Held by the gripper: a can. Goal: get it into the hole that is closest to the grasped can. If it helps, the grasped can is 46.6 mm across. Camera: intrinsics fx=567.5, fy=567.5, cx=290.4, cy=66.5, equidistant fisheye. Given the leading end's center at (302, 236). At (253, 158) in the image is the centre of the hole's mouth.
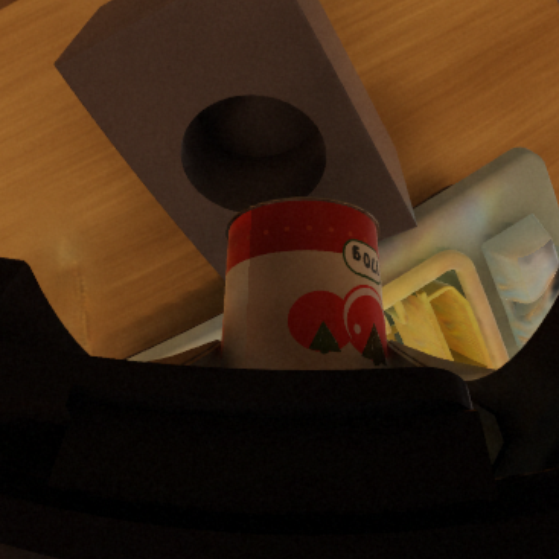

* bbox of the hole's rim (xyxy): [180, 95, 326, 213]
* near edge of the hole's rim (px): (252, 94)
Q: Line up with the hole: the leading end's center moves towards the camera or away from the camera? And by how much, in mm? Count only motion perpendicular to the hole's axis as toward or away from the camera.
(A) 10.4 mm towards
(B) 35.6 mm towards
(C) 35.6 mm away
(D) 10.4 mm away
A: A
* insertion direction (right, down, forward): [-0.01, -0.44, 0.90]
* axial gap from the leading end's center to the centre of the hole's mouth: 25.3 mm
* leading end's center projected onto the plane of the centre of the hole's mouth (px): (300, 184)
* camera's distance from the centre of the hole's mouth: 18.7 cm
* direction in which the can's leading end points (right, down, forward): [0.00, -0.72, 0.70]
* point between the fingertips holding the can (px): (300, 354)
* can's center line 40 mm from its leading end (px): (304, 363)
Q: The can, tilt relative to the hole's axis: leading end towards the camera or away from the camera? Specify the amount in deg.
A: towards, 19 degrees
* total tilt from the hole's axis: 19 degrees
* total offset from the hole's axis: 19.1 mm
